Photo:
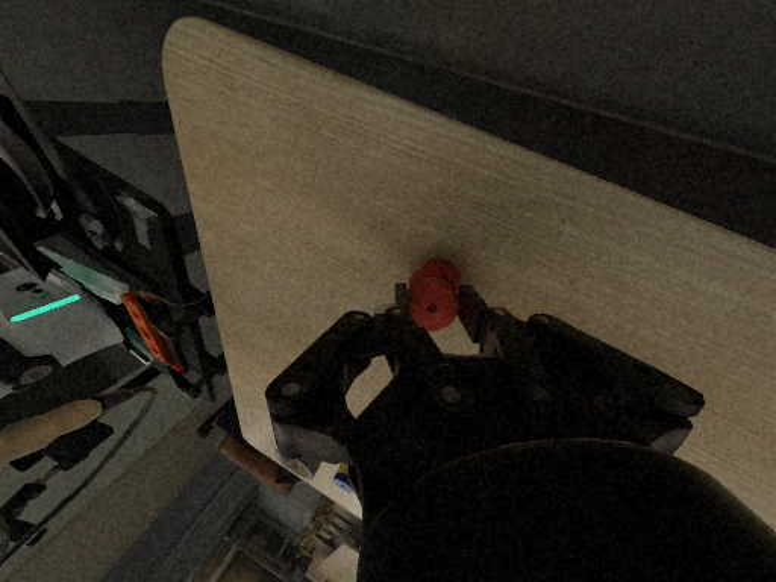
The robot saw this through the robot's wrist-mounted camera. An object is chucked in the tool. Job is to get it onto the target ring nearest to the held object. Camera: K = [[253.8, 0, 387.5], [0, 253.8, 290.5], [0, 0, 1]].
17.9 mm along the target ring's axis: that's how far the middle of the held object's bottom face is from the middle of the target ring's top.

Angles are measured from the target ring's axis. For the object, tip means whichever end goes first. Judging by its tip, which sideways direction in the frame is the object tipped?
Left

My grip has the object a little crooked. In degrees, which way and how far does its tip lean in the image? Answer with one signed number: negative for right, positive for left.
18.4°

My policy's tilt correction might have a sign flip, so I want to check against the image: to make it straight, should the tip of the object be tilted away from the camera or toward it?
The tip should be tilted toward the camera.
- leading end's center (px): (429, 302)
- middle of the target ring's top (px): (431, 289)
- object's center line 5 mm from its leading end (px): (430, 305)
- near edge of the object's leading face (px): (437, 278)
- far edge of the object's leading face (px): (421, 324)
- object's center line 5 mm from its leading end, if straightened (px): (427, 306)
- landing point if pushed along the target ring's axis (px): (435, 289)
